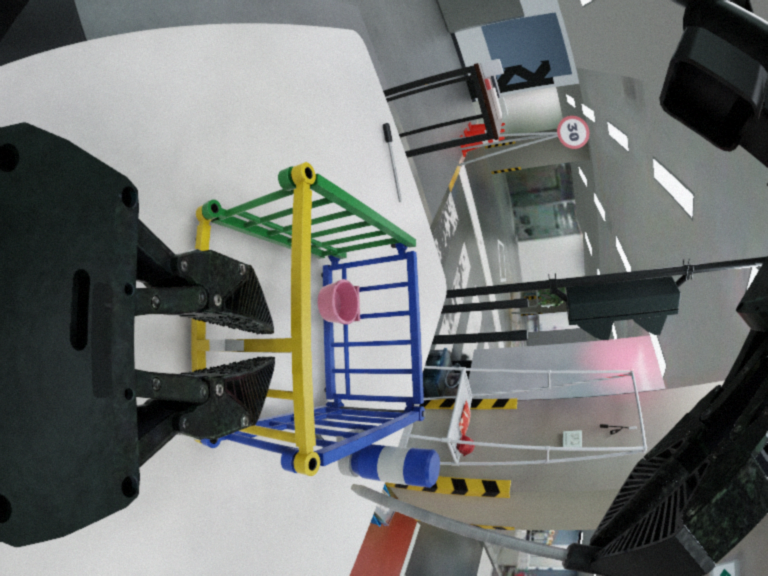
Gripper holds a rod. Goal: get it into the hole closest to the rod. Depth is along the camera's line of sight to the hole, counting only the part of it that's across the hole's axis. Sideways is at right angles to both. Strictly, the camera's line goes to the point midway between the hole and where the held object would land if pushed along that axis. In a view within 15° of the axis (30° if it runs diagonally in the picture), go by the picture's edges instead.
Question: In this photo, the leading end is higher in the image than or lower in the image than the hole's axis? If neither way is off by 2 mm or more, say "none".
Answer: Lower
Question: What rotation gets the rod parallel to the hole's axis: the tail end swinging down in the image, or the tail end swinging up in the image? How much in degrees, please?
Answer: Up, 13°
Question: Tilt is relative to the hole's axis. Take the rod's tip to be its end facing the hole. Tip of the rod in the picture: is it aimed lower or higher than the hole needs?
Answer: higher
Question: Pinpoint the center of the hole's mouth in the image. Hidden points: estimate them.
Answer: (312, 464)
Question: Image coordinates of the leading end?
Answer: (352, 486)
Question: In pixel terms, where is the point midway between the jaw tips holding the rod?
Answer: (594, 565)
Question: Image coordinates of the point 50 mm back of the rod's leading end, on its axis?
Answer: (443, 522)
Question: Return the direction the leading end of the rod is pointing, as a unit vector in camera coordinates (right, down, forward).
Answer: [-0.87, -0.14, 0.47]
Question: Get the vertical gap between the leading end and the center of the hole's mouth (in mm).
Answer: 24.7 mm
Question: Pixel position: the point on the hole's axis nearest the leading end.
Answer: (351, 471)
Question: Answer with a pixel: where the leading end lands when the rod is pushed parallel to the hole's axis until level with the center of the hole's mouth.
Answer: (314, 478)
